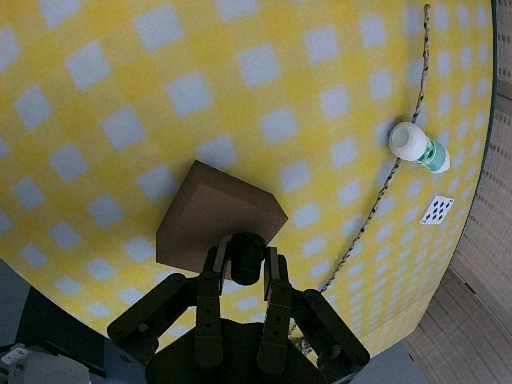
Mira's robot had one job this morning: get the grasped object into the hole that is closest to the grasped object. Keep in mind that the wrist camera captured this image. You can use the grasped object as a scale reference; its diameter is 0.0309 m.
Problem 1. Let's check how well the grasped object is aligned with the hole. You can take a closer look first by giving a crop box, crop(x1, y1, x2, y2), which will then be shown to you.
crop(190, 200, 310, 320)
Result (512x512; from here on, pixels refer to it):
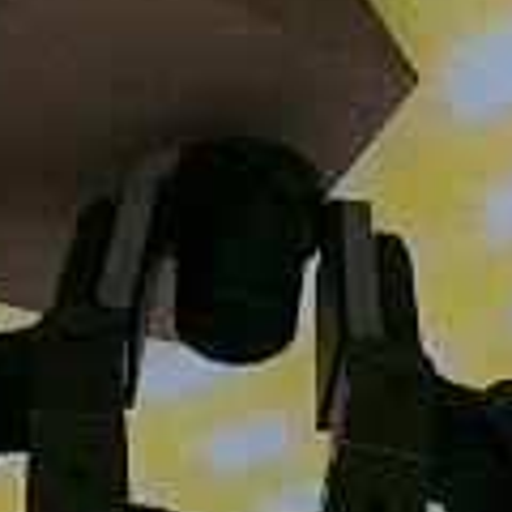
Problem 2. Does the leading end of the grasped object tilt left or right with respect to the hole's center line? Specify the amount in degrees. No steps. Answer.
18° right
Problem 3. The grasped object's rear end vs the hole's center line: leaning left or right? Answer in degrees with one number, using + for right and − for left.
-18
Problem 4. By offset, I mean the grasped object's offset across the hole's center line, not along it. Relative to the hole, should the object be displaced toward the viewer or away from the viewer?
Away from the viewer
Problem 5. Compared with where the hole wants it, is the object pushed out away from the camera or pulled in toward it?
Pulled in
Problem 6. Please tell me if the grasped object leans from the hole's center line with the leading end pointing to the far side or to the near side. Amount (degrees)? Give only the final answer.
7° to the far side
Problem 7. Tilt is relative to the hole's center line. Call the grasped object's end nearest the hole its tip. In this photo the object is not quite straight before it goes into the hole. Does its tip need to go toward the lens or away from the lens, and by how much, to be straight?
Toward the lens, 7°
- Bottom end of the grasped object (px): [246, 197]
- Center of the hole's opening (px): [192, 202]
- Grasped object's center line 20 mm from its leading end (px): [239, 275]
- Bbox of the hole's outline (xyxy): [111, 141, 270, 258]
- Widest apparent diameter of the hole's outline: 163 px
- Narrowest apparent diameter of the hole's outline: 112 px
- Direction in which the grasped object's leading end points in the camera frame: [0.04, -0.51, 0.86]
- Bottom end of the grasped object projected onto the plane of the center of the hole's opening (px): [233, 163]
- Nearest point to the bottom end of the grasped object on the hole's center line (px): [204, 236]
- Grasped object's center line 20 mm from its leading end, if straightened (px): [277, 275]
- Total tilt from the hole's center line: 19°
